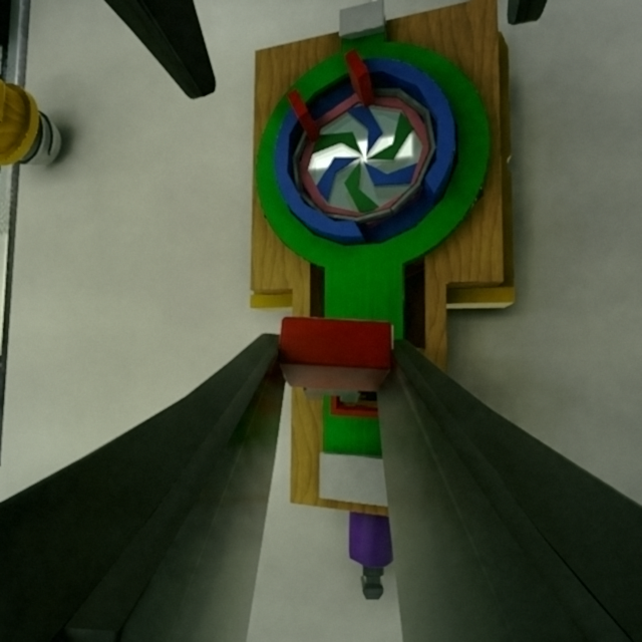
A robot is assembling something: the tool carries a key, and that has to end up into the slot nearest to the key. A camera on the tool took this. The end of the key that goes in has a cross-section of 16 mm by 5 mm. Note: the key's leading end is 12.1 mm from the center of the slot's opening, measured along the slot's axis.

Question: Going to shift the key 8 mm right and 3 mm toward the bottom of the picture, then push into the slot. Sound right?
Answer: Not yet. Swing the key's rear end 14.8° left and 18.8° toward the bottom of the picture, pivoting on its leading end. Then make that move, and slide it straight in.
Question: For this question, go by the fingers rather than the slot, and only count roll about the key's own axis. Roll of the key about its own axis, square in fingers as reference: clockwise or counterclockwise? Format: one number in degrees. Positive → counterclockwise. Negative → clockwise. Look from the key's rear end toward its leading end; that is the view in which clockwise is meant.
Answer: -0.2
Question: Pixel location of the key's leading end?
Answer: x=331, y=395
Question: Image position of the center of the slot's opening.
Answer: x=362, y=399
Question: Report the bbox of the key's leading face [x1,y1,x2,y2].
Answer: [308, 388, 354, 402]
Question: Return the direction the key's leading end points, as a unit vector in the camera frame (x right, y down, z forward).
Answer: [0.01, 0.38, 0.92]
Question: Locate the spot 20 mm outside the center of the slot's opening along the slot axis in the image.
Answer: x=350, y=409
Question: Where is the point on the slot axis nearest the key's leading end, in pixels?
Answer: x=355, y=404
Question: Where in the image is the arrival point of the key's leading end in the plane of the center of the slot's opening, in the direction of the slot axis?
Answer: x=340, y=391
